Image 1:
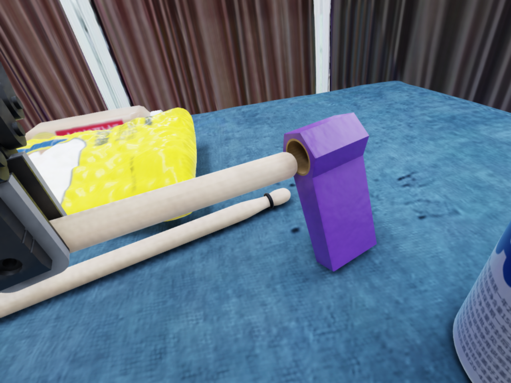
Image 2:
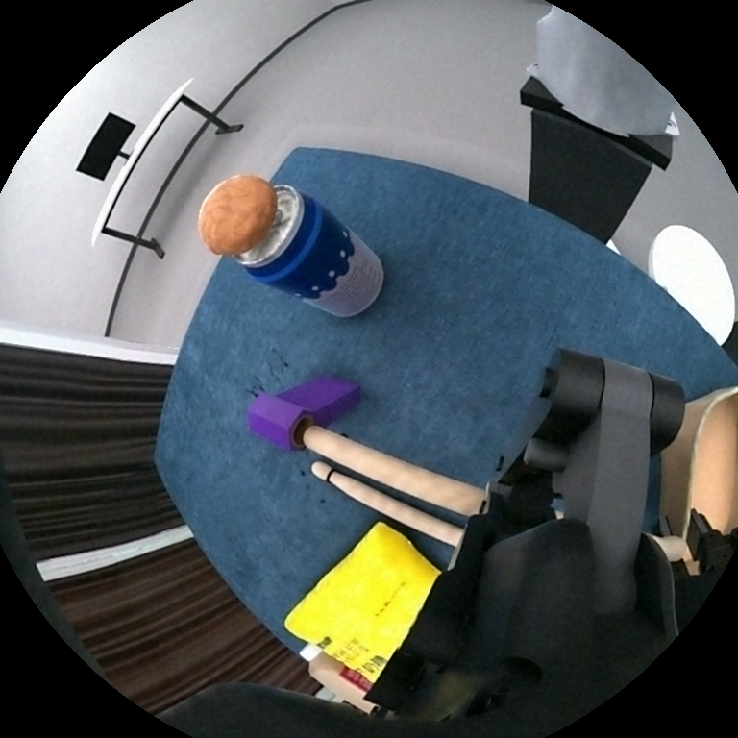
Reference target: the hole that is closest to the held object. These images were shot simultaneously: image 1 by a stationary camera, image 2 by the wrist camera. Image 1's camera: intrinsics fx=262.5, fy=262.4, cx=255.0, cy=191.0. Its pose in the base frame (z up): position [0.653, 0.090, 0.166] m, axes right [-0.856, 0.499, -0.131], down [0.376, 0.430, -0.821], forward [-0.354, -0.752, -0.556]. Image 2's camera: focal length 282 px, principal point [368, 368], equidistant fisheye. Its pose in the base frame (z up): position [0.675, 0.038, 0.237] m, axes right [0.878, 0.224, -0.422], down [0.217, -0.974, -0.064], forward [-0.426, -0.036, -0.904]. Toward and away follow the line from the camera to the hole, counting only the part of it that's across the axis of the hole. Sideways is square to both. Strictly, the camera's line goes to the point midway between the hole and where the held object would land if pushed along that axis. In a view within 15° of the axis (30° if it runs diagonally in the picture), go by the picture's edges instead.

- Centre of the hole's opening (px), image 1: [297, 157]
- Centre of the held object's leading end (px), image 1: [293, 163]
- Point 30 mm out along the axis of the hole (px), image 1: [250, 177]
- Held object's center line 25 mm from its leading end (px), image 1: [254, 175]
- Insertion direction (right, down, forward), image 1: [0.86, -0.38, 0.35]
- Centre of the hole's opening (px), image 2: [303, 431]
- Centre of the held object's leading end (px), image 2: [308, 434]
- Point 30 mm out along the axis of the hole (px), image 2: [343, 448]
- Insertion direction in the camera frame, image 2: [-0.88, -0.22, 0.43]
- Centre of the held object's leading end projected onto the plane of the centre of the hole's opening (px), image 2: [306, 433]
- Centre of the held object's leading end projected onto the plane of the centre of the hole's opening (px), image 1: [295, 162]

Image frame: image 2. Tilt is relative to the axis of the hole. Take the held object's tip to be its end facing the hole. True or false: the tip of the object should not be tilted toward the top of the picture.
True

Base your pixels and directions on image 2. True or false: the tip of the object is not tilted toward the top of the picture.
False

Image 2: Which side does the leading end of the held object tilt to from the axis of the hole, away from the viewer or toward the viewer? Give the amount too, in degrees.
4.9° away

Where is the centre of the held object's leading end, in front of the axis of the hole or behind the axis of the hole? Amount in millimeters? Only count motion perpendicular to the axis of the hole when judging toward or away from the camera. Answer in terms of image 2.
4.1 mm behind

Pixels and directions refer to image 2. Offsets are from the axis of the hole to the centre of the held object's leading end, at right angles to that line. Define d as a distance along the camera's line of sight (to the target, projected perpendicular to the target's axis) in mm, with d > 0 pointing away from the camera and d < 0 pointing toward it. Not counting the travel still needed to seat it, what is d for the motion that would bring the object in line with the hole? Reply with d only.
-4.1
